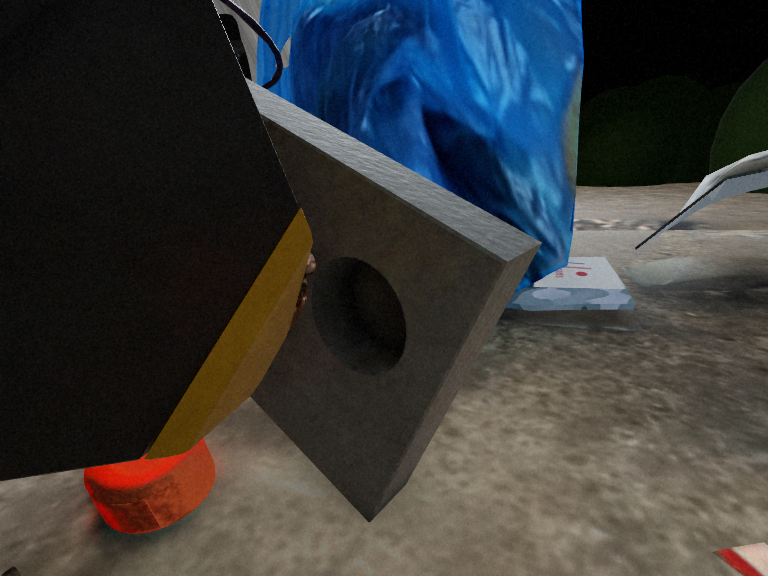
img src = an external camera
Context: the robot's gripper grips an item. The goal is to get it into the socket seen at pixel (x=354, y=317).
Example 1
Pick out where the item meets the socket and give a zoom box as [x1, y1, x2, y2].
[180, 100, 580, 500]
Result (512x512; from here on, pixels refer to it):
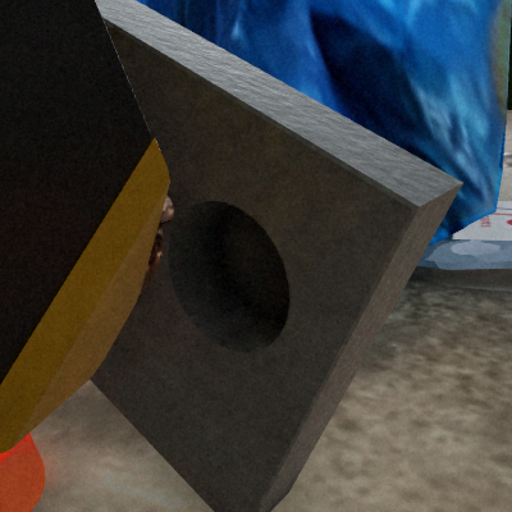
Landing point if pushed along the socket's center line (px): (165,206)
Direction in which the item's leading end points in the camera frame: [0.62, -0.27, 0.73]

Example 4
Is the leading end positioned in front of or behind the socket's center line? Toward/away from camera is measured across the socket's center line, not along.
Behind

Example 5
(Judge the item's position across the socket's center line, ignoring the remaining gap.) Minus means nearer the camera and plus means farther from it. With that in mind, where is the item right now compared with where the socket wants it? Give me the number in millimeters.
+9.2 mm

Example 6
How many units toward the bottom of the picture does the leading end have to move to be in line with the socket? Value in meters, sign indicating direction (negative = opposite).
0.0190
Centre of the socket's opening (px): (223,278)
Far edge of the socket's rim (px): (175,292)
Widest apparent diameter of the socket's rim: 159 px
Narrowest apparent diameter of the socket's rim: 110 px
